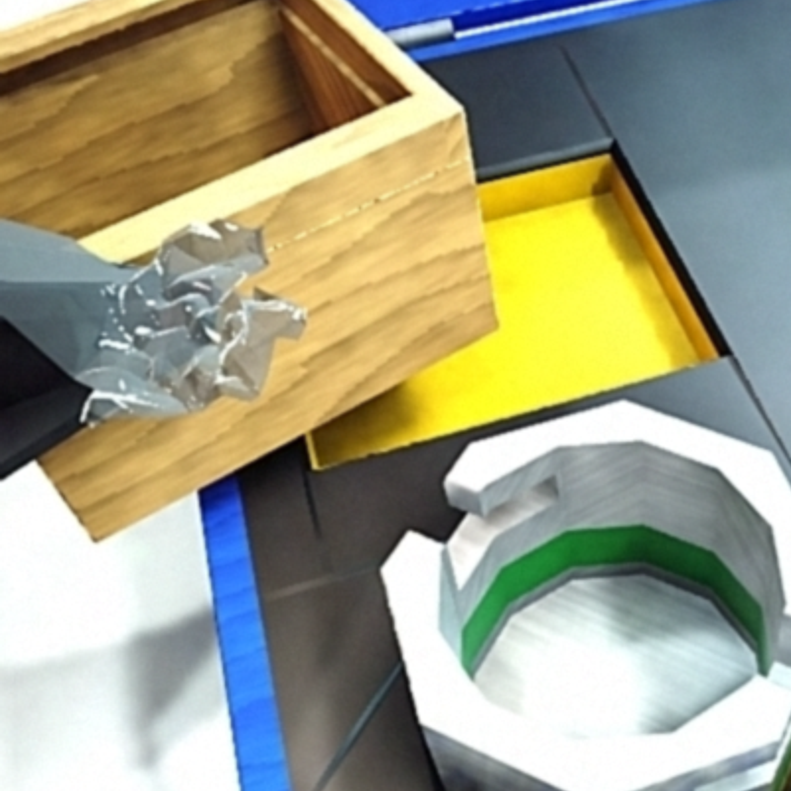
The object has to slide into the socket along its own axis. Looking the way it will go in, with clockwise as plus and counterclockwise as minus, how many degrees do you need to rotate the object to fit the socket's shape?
+17.2°
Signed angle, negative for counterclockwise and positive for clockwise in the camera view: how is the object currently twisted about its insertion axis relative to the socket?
-17.2°
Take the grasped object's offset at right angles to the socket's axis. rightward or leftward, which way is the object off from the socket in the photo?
leftward
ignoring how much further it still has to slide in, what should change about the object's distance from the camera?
make it farther
